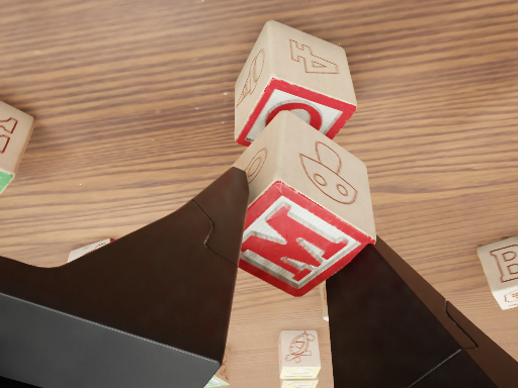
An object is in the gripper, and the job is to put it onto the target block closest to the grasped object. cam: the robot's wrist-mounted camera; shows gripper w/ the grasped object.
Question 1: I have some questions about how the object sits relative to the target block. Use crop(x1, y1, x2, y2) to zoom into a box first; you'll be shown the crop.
crop(140, 10, 430, 300)
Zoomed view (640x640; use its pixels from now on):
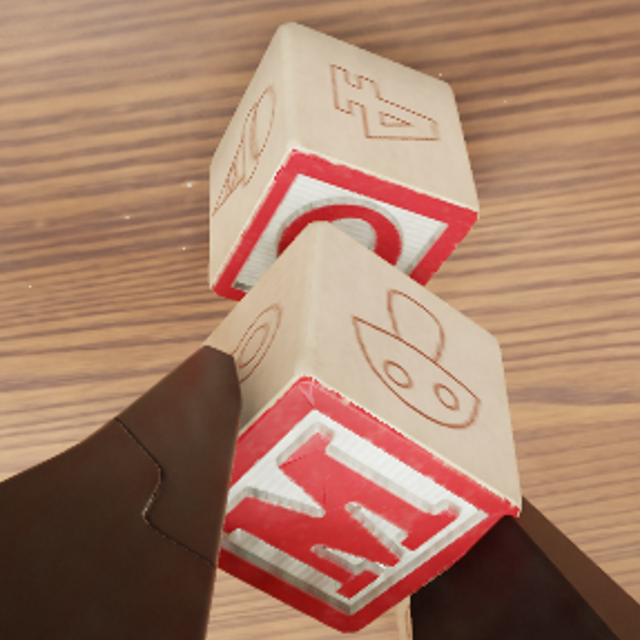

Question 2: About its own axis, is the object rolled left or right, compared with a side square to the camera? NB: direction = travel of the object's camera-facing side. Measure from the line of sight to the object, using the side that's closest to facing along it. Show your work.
Across its leading end, its midline runs from (245,293) to (425,408)
Square to the camera, that would run from (225,347) to (453,359)
So it's rolled about 36° right
=> Right

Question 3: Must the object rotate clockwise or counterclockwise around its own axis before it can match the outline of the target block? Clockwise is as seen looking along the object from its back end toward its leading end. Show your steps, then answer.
Across its leading end, its midline runs from (245,293) to (425,408)
Matched to the target block, that would run from (234,309) to (438,395)
So it's rolled about 11° clockwise
=> Counterclockwise

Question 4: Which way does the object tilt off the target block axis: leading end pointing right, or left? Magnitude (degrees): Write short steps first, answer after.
Leading end at (338,353)
20 mm back along its center line: (332,459)
If it were straight, that would be at (350,481)
The difference has a component of 15.1 px left
At about 8.54 px/mm, that's 15.1 / 8.54 = 1.8 mm
Its back end leans asin(1.8 / 20) = 5° that way, so its leading end points right
=> 5 deg right

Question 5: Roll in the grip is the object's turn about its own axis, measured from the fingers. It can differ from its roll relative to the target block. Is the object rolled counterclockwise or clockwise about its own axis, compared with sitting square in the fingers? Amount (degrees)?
10 deg clockwise

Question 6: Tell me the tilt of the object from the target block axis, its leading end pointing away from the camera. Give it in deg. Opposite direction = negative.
12

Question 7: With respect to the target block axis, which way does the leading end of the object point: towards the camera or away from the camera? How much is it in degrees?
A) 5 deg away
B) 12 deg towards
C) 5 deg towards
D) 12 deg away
D

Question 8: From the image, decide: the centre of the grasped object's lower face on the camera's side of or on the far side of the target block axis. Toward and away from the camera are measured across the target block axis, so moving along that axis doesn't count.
Camera's side

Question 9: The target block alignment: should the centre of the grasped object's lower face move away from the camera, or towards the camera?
Away

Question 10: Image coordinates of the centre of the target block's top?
(340,255)

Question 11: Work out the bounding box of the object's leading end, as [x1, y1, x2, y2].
[182, 211, 504, 468]

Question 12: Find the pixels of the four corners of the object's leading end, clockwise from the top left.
(317,211), (504,340), (355,468), (182,365)

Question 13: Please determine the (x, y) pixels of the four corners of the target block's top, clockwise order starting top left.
(290,144), (487,213), (380,345), (204,295)

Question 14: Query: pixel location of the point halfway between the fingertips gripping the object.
(348,430)

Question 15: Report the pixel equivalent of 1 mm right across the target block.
6.9

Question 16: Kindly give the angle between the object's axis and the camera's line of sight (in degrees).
38

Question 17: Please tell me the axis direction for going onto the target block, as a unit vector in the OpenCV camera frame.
[-0.02, -0.80, 0.61]

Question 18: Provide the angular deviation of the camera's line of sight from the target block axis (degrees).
45

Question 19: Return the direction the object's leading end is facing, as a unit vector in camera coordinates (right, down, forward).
[0.09, -0.65, 0.75]

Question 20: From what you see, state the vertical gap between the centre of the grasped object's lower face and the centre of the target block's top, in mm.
20.0

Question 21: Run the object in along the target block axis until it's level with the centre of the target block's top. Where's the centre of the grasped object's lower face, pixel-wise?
(328,246)
